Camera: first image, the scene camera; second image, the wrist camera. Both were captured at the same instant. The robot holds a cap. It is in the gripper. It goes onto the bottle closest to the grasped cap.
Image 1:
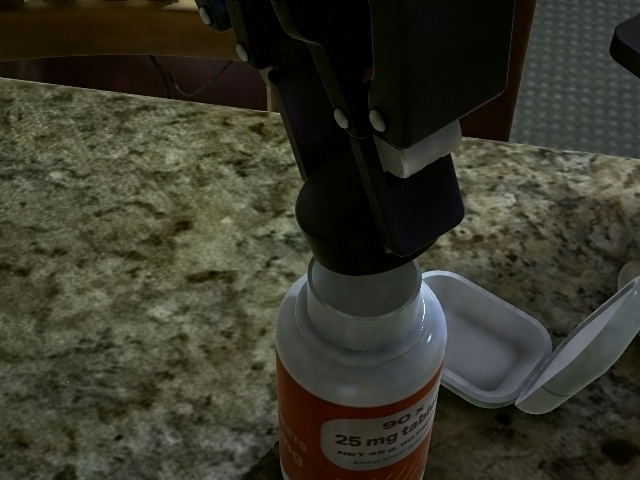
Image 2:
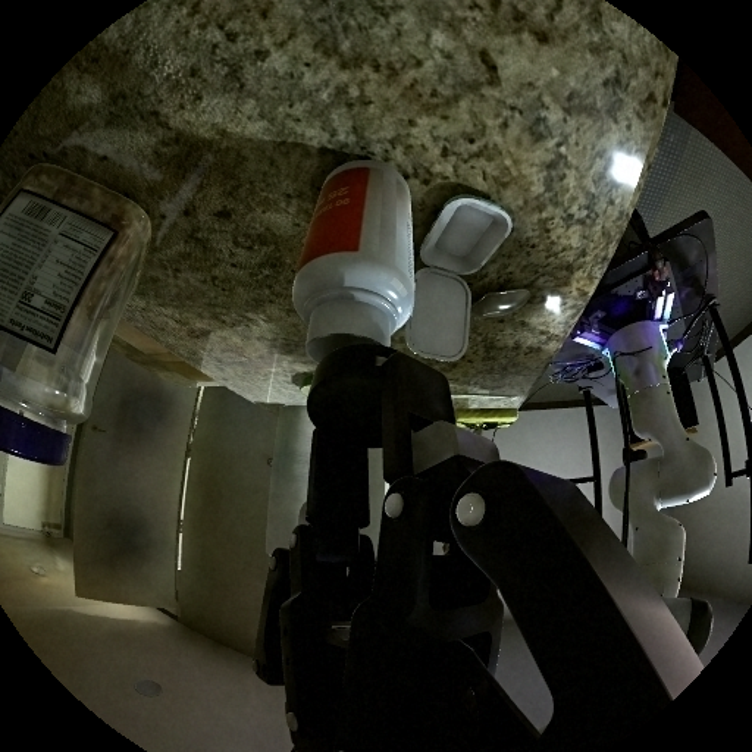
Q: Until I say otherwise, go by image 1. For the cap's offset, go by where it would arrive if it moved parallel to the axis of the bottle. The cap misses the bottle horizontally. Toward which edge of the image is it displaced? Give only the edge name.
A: right

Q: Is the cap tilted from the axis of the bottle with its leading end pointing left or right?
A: right

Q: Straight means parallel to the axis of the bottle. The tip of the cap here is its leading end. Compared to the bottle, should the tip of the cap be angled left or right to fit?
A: Left.

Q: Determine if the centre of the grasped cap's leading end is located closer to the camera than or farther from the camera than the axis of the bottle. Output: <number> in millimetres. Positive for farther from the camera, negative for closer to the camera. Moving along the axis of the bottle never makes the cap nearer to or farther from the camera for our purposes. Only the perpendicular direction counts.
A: 8

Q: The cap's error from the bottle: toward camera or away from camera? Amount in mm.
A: Away from camera, 8 mm.

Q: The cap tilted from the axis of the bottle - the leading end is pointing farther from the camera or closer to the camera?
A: closer

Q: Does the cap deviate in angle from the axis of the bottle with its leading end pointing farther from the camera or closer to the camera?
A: closer
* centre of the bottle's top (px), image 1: (364, 274)
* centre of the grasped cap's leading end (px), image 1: (380, 224)
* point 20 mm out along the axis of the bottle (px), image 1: (367, 226)
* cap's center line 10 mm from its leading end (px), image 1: (368, 197)
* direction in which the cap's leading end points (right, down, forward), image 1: [0.34, 0.72, 0.61]
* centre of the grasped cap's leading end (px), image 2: (369, 386)
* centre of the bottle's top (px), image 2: (347, 354)
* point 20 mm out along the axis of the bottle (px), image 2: (342, 406)
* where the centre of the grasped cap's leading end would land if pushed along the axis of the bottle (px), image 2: (370, 356)
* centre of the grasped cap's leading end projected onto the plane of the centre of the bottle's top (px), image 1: (377, 252)
